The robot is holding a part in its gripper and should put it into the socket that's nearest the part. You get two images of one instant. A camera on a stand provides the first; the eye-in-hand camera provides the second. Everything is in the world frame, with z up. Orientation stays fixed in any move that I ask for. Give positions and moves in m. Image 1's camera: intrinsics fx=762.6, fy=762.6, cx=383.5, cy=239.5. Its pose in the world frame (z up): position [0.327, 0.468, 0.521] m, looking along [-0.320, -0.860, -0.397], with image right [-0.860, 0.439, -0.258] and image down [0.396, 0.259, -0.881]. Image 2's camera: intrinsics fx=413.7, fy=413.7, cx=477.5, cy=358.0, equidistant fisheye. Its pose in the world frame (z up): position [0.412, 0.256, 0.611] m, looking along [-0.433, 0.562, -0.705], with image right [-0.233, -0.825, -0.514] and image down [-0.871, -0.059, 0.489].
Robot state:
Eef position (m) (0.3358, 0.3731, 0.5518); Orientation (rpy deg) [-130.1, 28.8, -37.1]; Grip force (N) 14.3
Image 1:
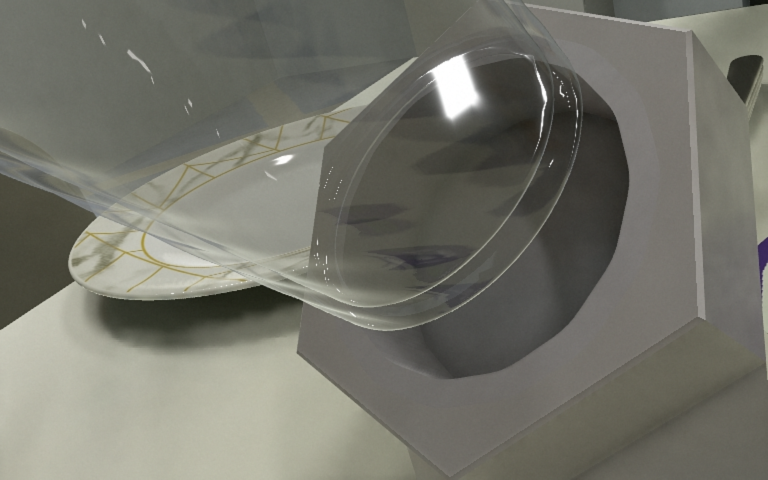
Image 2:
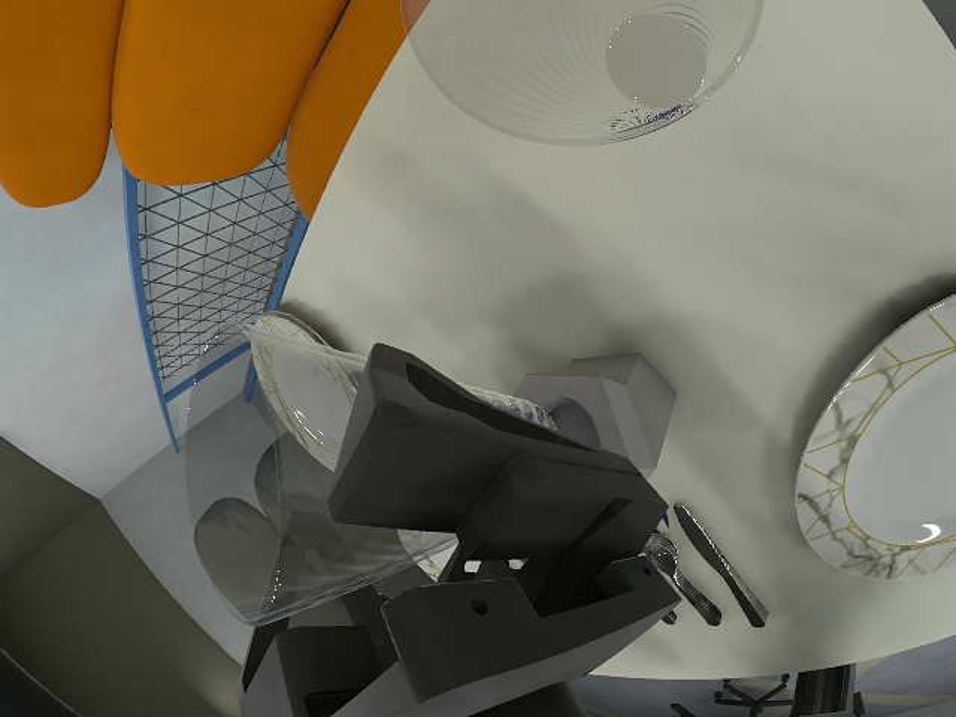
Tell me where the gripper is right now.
(0.3358, 0.3731, 0.5518)

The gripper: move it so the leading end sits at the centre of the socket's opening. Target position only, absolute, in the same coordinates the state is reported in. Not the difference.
(0.3259, 0.3610, 0.5383)

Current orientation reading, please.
[-130.1, 28.8, -37.1]
